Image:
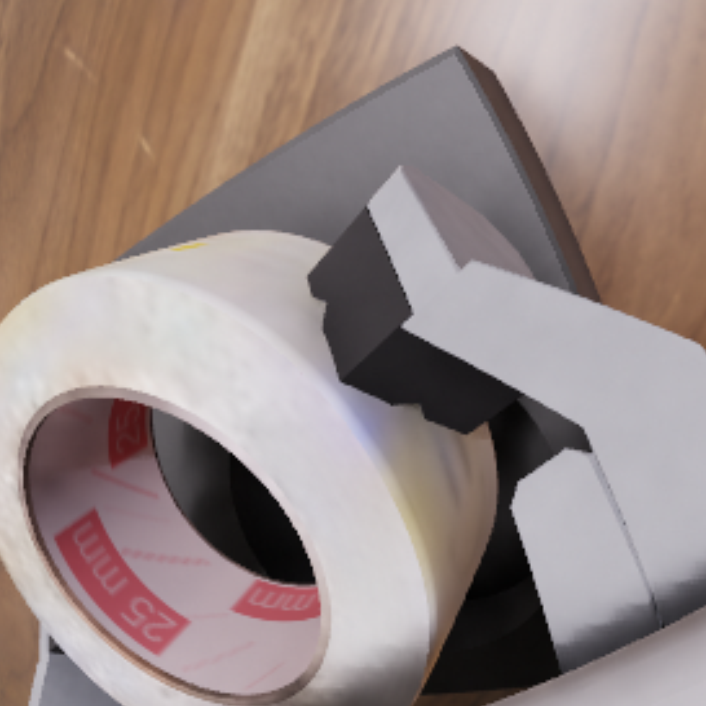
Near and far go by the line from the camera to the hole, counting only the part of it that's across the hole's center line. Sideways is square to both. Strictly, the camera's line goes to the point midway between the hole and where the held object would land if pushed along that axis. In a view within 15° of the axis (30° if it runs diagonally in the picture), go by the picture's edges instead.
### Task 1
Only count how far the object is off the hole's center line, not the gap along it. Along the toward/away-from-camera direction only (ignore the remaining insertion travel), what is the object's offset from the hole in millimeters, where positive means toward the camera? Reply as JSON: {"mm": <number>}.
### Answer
{"mm": 13}

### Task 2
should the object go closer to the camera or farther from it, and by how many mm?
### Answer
farther from the camera, 13 mm

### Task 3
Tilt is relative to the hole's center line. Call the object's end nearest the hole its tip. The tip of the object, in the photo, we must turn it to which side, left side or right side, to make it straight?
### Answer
left

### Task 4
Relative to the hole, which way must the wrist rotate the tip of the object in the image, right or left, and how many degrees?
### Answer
Left, 2 degrees

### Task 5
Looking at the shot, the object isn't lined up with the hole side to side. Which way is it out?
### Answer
Left

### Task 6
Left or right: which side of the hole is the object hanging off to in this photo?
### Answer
left
